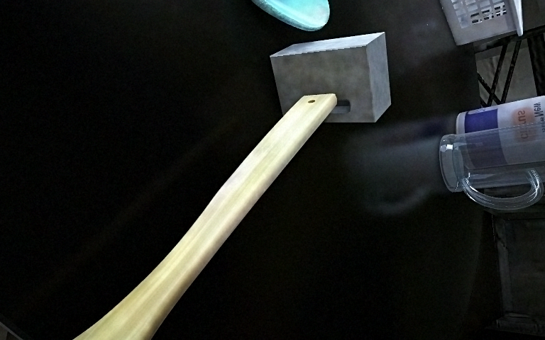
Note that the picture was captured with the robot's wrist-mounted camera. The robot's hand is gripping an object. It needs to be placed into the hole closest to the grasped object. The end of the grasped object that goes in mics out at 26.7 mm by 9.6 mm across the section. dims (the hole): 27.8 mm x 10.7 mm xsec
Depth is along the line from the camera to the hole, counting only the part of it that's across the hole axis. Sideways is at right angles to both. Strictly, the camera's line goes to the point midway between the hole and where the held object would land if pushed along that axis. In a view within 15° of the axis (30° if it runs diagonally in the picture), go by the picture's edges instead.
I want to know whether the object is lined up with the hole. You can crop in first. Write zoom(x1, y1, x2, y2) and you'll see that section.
zoom(220, 50, 370, 200)
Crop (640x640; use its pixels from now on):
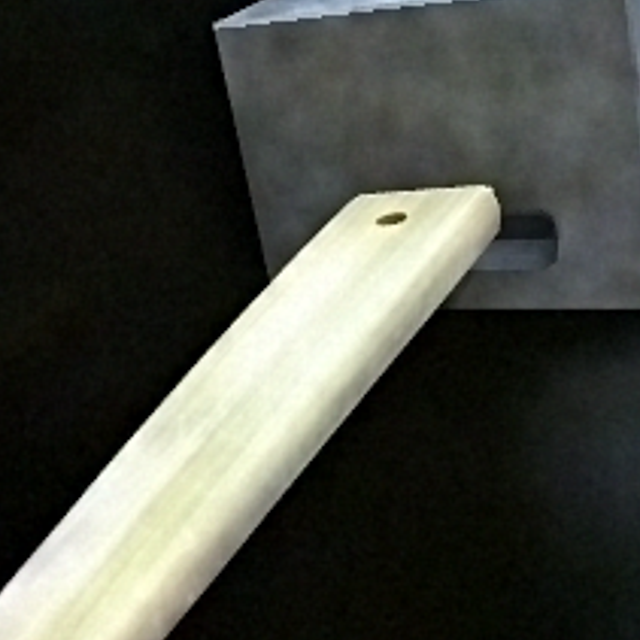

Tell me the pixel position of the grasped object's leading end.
(427, 210)

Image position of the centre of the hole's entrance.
(481, 240)

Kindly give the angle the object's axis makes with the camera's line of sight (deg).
34°

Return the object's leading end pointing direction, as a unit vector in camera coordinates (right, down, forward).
[0.46, -0.57, 0.68]

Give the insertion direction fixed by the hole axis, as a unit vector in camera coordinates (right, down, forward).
[0.53, -0.48, 0.70]

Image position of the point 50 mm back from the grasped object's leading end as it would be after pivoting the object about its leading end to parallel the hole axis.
(273, 331)

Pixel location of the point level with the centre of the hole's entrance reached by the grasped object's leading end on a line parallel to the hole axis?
(453, 191)

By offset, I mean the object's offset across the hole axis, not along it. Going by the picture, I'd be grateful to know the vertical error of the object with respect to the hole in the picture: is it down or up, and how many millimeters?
Up, 9.5 mm

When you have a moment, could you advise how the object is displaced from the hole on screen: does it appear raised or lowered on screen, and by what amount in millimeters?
Raised, 9.5 mm

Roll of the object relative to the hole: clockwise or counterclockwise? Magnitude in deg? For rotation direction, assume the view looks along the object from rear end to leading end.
Counterclockwise, 1°

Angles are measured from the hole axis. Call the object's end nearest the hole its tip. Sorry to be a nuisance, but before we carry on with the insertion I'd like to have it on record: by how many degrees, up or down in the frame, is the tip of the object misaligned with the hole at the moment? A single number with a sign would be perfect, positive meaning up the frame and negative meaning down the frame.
+7°
